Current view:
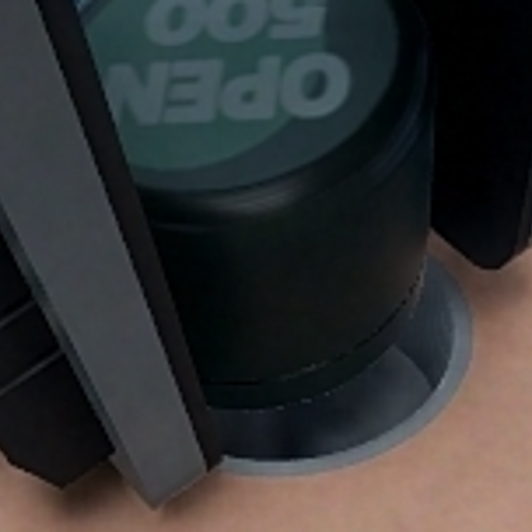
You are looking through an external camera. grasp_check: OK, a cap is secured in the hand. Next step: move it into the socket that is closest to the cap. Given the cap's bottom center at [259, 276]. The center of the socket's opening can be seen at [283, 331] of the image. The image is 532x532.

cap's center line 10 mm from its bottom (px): [242, 175]
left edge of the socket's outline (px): [117, 346]
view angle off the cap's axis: 46 deg
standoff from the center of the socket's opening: 3.5 mm
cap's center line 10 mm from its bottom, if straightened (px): [249, 163]
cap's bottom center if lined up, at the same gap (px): [281, 298]
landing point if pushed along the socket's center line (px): [262, 309]

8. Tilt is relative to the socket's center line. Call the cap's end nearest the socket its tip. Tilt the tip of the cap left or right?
Left

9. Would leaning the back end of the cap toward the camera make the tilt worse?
Yes

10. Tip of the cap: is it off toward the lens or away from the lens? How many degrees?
Away from the lens, 8°

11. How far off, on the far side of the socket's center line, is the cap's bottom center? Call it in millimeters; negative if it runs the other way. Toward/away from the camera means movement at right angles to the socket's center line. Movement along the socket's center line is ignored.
3.3

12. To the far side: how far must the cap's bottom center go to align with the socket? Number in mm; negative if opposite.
-3.3
